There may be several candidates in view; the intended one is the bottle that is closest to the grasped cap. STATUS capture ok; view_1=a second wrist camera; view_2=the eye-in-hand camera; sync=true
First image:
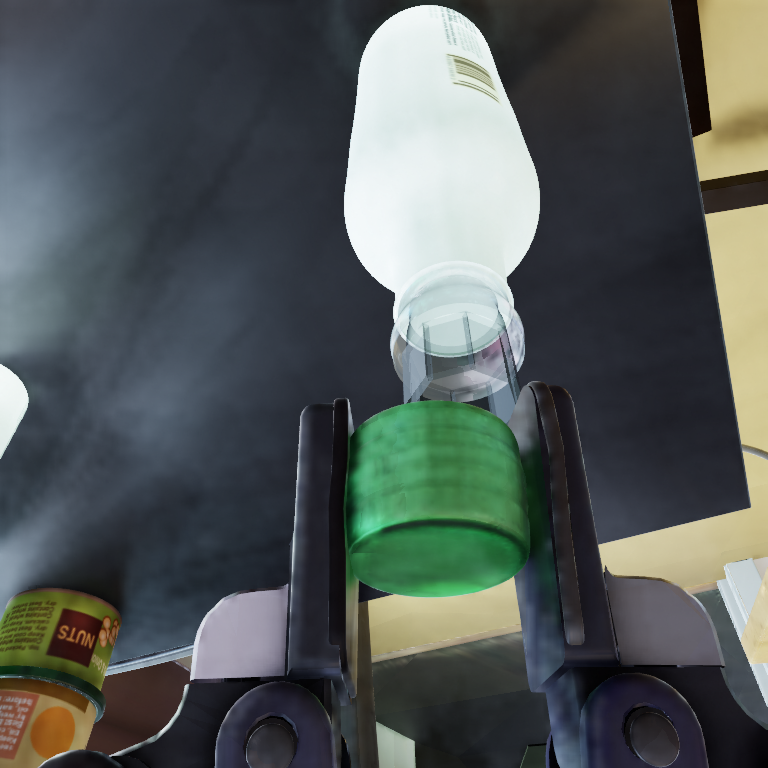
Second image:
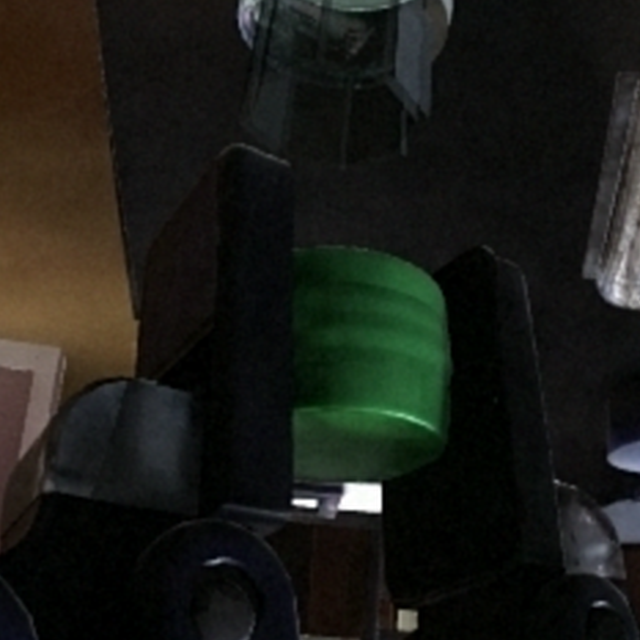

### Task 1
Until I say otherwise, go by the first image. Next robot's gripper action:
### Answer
Swing the grasped cap's back end 6.3° toward the viewer, pivoting on its leading end. Shift the grasped cap 6 mm to the right and 10 mm away from the viewer. Then guide it straight on.
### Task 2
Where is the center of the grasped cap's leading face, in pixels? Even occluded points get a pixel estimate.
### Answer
[430, 450]
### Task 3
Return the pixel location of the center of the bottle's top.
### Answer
[465, 409]
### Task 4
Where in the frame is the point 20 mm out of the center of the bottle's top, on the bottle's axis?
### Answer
[477, 503]
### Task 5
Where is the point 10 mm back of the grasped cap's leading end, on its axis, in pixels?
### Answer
[433, 511]
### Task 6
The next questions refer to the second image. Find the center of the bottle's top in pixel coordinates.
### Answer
[332, 119]
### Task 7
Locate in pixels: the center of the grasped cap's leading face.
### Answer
[331, 302]
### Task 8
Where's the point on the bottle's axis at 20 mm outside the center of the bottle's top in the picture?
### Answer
[314, 286]
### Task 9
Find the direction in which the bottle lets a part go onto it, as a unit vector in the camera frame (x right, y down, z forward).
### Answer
[0.06, -0.92, 0.38]
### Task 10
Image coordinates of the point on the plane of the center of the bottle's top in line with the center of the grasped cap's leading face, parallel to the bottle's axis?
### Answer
[343, 174]
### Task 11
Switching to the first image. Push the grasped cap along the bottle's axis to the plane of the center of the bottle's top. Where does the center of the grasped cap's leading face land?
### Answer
[424, 373]
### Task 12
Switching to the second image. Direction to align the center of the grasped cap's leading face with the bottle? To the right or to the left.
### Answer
left
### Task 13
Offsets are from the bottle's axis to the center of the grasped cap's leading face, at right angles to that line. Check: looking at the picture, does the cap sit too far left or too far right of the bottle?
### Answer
Too far right
